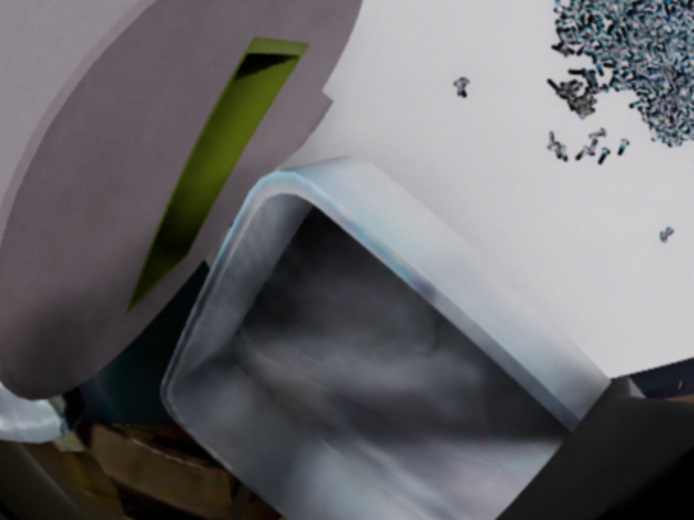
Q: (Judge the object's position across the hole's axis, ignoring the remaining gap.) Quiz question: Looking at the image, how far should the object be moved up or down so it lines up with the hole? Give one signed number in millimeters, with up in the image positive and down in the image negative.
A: +13.8 mm

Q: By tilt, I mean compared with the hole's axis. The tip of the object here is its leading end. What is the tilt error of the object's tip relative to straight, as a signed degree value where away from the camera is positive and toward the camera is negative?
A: +10.6°

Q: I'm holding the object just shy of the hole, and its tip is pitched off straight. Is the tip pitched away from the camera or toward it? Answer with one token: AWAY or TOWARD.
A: AWAY

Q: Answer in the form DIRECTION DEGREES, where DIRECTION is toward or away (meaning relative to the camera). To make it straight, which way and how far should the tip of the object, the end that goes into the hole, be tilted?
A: toward 10.6

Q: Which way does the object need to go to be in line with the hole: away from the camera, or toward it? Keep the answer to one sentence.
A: It needs to go away from the camera.

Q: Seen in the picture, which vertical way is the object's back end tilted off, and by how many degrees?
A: Down, 4.6°
